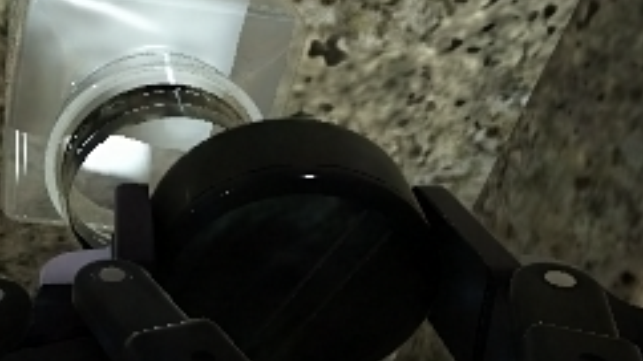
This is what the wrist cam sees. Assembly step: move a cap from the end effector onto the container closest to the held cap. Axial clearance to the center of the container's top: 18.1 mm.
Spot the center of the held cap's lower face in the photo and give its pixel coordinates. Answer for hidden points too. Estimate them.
(275, 228)

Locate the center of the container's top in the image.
(167, 204)

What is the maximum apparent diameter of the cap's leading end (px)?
269

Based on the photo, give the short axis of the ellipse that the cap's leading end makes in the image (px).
205

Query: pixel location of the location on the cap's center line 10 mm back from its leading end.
(283, 260)

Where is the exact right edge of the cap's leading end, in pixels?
(410, 195)

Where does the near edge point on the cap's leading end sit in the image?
(243, 121)

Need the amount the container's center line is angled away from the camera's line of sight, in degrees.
37

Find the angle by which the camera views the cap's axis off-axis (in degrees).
40

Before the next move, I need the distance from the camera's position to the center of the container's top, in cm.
18.2 cm

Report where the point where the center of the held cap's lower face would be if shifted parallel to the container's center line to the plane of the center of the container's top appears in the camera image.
(254, 180)

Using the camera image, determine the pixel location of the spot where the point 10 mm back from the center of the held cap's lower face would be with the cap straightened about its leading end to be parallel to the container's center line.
(289, 259)

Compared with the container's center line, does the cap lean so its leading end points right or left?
right

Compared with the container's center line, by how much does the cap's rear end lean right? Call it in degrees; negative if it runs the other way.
-7

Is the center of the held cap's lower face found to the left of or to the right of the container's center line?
right

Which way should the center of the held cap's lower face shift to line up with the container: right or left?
left
